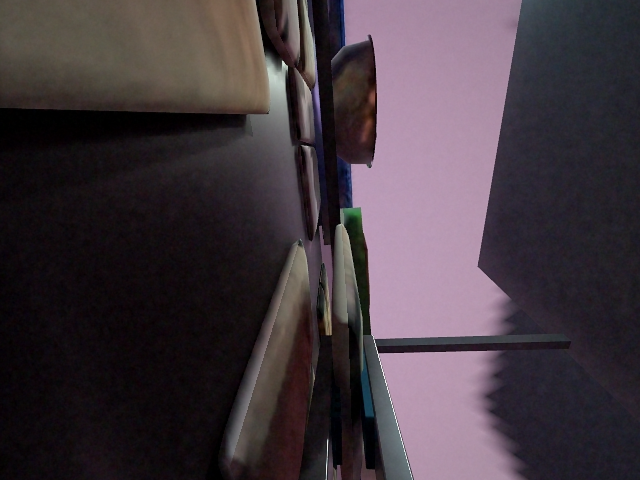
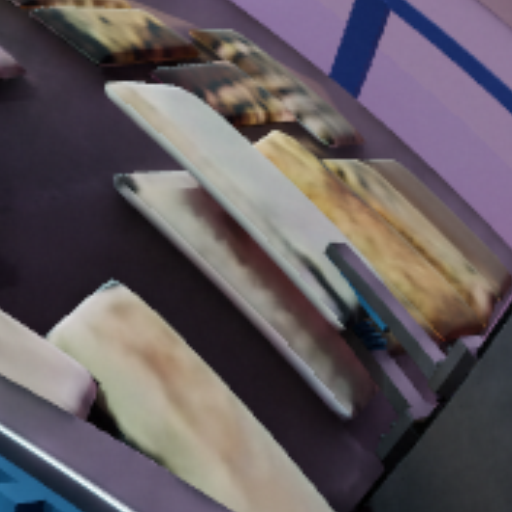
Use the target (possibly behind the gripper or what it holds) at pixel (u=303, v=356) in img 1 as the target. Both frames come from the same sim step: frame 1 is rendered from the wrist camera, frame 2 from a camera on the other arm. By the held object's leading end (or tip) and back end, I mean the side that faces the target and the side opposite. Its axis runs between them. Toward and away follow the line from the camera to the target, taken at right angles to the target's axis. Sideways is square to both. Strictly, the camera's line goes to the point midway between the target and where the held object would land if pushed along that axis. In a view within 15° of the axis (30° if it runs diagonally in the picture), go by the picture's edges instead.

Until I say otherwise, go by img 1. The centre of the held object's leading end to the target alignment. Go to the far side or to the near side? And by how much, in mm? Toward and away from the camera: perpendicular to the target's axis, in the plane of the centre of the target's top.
Hard to tell from this view: somewhere between 11 mm to the near side and 1 mm to the near side. I'd look again from closer, or from another side.
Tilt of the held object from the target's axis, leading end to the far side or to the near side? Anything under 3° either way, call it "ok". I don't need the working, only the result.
ok
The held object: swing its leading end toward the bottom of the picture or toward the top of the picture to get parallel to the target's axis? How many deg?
Down, 1°
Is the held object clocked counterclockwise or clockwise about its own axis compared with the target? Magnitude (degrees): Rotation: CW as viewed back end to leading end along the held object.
Clockwise, 6°
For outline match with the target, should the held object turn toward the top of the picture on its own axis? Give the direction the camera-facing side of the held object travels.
No
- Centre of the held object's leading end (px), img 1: (335, 309)
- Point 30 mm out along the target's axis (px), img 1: (348, 355)
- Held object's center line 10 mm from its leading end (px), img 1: (349, 308)
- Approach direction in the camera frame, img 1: [-0.99, 0.06, 0.08]
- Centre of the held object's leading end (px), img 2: (250, 202)
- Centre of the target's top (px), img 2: (273, 265)
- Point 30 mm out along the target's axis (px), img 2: (301, 218)
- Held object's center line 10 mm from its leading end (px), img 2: (260, 186)
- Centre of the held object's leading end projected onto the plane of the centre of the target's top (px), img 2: (230, 238)
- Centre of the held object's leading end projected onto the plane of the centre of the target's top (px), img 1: (303, 310)
